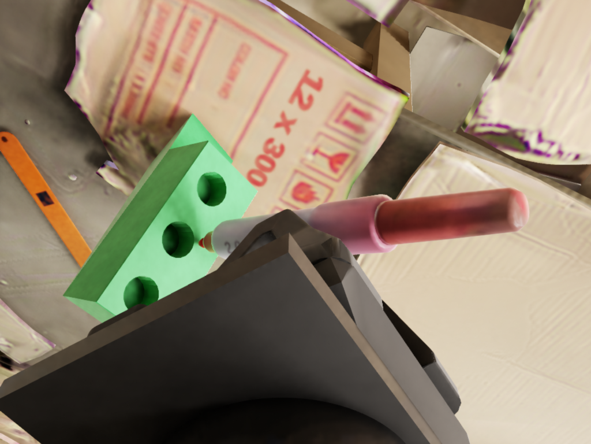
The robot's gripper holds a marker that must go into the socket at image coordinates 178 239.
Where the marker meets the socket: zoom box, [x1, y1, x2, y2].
[140, 180, 260, 300]
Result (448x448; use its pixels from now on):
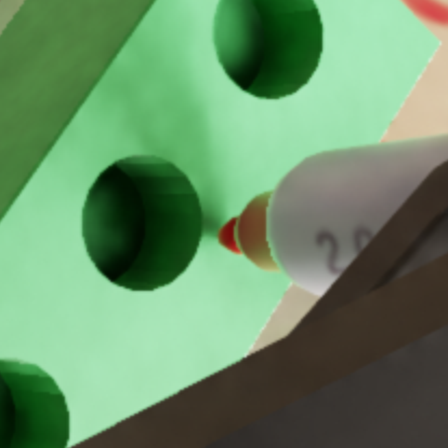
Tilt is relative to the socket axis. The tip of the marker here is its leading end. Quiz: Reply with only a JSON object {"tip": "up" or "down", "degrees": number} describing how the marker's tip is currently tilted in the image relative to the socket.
{"tip": "down", "degrees": 4}
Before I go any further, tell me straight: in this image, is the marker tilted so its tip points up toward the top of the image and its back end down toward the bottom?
No
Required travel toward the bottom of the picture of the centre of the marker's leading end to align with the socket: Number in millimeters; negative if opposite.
-2
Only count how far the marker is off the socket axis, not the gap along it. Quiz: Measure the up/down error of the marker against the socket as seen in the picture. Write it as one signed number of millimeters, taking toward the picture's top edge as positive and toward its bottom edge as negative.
-2 mm
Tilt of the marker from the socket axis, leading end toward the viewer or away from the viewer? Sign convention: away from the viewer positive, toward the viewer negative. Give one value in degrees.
-4
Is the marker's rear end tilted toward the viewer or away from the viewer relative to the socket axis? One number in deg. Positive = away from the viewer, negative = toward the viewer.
4
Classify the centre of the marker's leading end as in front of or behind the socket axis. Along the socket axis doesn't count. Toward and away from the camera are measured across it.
behind
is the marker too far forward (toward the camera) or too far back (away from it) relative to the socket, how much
too far back, 10 mm
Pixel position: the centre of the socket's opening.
(143, 222)
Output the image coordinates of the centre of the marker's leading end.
(224, 236)
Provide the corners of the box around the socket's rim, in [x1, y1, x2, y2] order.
[81, 154, 202, 290]
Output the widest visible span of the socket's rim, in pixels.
136
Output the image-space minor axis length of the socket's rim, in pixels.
120
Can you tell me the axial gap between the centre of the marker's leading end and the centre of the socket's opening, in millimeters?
1
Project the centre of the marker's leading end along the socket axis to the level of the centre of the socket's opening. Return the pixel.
(219, 236)
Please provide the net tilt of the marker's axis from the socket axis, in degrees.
5
